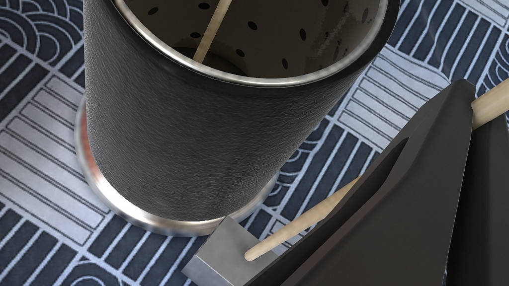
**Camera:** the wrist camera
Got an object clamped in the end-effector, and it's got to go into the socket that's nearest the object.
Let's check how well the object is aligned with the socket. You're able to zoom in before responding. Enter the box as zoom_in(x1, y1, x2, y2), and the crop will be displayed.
zoom_in(200, 186, 300, 286)
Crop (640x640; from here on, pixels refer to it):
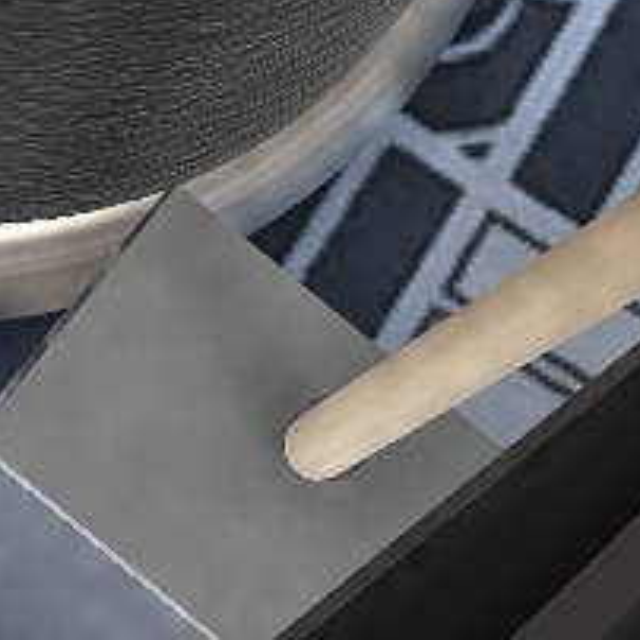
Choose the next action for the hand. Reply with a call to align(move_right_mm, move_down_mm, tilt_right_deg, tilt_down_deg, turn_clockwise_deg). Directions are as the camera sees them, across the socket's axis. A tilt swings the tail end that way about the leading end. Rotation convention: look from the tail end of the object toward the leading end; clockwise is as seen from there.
align(1.7, -1.2, 0, -2, 0)
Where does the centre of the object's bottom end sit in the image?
(315, 447)
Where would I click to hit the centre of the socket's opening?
(329, 438)
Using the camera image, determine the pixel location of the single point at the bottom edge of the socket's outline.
(329, 482)
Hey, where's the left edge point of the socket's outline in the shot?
(287, 436)
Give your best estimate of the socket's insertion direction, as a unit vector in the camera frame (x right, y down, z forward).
[-0.25, 0.36, 0.90]
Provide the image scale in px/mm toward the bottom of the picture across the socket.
13.6
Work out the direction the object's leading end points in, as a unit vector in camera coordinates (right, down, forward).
[-0.24, 0.33, 0.91]
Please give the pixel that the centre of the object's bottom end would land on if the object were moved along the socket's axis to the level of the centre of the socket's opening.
(307, 453)
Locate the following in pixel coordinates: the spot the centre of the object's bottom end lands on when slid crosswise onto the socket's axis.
(337, 432)
